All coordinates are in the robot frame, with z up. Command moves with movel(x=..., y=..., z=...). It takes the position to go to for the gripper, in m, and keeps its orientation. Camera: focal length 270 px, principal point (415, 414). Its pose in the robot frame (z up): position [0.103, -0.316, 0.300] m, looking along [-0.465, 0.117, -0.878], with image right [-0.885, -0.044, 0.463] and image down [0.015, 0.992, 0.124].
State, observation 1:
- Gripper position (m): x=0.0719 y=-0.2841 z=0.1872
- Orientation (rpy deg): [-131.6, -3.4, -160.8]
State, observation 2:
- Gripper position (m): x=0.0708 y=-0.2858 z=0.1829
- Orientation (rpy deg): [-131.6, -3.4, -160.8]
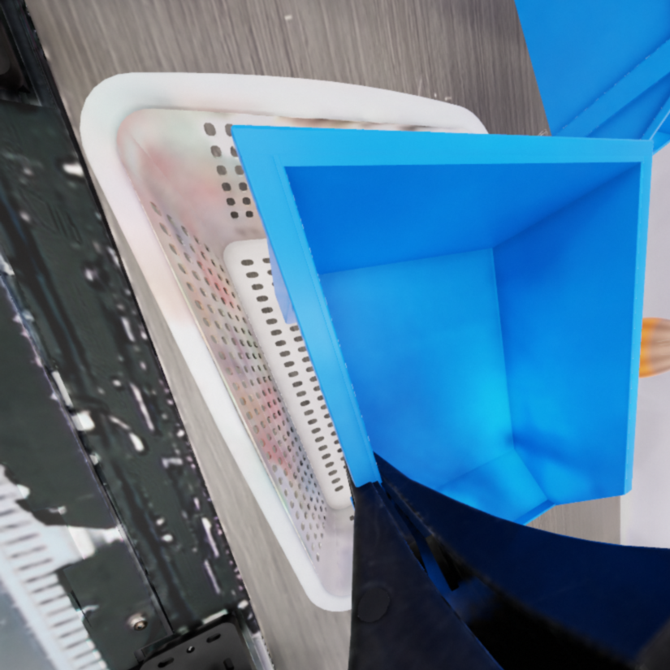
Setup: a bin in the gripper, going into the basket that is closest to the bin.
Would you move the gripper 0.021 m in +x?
movel(x=0.0918, y=-0.2858, z=0.1829)
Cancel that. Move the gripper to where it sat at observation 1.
movel(x=0.0719, y=-0.2841, z=0.1872)
